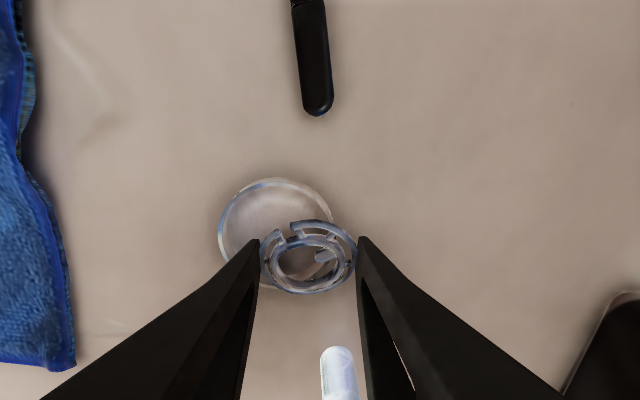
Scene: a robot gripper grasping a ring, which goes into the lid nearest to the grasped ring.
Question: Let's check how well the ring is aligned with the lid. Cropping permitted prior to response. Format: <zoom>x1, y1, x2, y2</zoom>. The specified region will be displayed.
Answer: <zoom>170, 100, 450, 380</zoom>
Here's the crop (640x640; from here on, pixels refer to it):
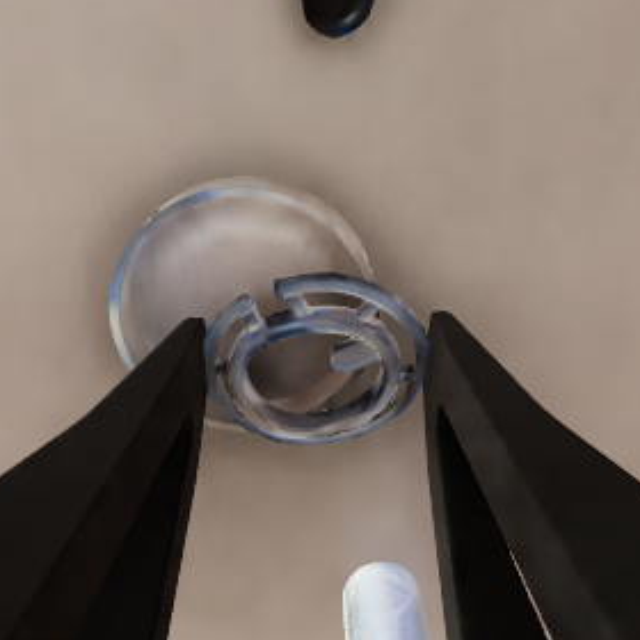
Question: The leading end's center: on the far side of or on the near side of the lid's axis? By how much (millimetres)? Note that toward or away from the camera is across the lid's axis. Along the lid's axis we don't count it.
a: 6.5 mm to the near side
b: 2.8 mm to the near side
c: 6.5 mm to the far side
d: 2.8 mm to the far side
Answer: d
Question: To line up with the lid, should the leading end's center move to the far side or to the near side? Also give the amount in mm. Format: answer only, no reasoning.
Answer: 2.8 mm to the near side
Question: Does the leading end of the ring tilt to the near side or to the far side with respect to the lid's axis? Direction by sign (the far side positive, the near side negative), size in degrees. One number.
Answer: -16
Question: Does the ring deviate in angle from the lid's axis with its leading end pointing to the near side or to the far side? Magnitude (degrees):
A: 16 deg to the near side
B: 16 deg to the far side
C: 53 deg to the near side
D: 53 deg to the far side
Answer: A
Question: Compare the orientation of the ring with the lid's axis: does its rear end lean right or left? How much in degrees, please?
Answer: 2 deg right
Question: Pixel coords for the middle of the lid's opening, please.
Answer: (245, 317)
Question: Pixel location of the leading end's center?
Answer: (311, 360)
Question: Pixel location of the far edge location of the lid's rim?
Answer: (232, 424)
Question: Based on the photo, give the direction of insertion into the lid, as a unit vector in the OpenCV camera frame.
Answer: [-0.03, -0.32, 0.95]
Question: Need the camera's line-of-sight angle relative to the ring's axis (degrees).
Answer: 46
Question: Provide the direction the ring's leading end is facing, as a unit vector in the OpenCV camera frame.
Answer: [-0.01, -0.58, 0.82]
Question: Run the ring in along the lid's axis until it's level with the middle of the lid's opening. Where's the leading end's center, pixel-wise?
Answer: (312, 340)
